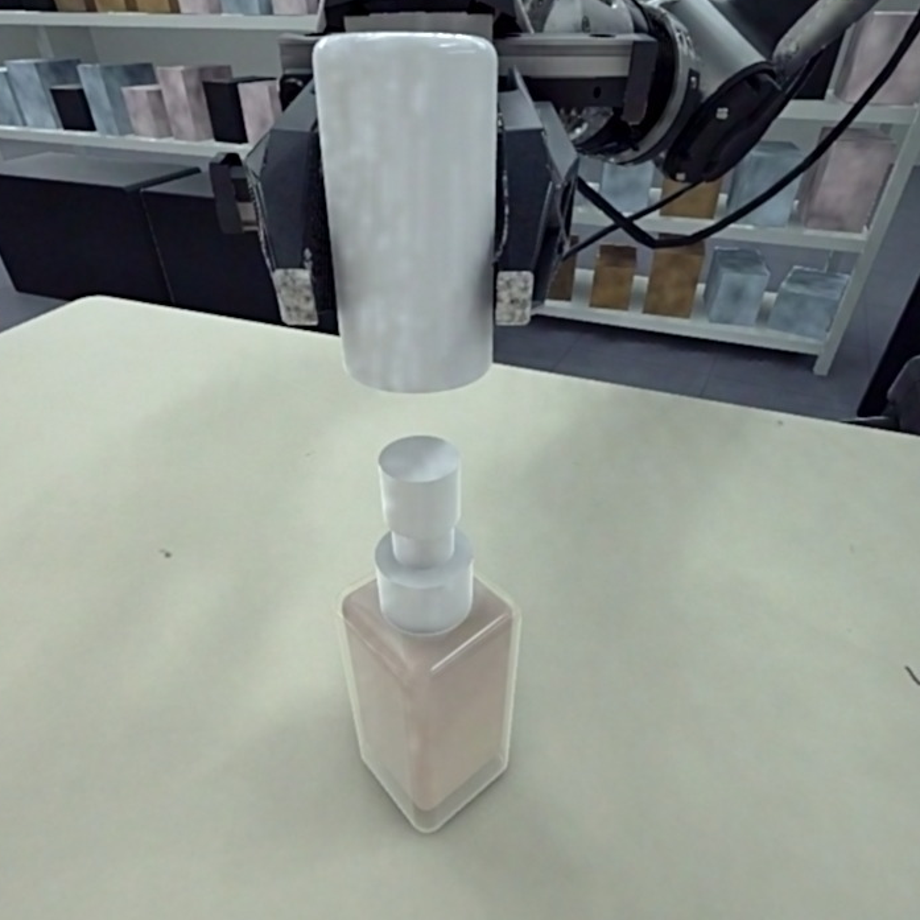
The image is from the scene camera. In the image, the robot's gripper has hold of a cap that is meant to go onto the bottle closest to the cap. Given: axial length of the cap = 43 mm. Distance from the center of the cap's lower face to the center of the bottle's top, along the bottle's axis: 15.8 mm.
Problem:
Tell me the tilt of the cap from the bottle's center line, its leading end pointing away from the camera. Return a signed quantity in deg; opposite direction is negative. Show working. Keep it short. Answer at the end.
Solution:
Leading end at (418, 363)
30 mm back along its center line: (409, 153)
If it were straight, that would be at (408, 156)
The difference has a component of 3.2 px away from the camera
At about 1.38 px/mm, that's 3.2 / 1.38 = 2.3 mm
Its rear end leans asin(2.3 / 30) = 4° that way, so its leading end points towards the camera
Answer: -4

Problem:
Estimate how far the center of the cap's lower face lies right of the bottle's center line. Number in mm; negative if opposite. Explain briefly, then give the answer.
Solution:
Leading end at (418, 363), bottle at (419, 453)
Gap along the axis ≈ 15.8 mm
Pushed straight on, it lands at (421, 444)
Its miss has a component of 3.2 px right
Scale that way ≈ 5.64 px/mm
Offset = 3.2 / 5.64 = 0.6 mm
Answer: 0.6

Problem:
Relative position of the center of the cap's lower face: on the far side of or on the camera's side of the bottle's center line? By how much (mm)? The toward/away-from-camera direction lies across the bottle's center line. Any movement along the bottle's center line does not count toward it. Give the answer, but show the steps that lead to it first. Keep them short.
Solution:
Leading end at (418, 363), bottle at (419, 453)
Gap along the axis ≈ 15.8 mm
Pushed straight on, it lands at (421, 444)
Its miss has a component of 9.5 px away from the camera
Scale that way ≈ 3.15 px/mm
Offset = 9.5 / 3.15 = 3.0 mm
Answer: far side, 3.0 mm
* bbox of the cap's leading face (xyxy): [343, 338, 491, 394]
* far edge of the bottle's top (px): (418, 431)
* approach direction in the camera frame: [-0.01, 0.78, 0.62]
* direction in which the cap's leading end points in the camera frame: [-0.01, 0.83, 0.56]
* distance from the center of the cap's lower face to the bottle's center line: 3.1 mm
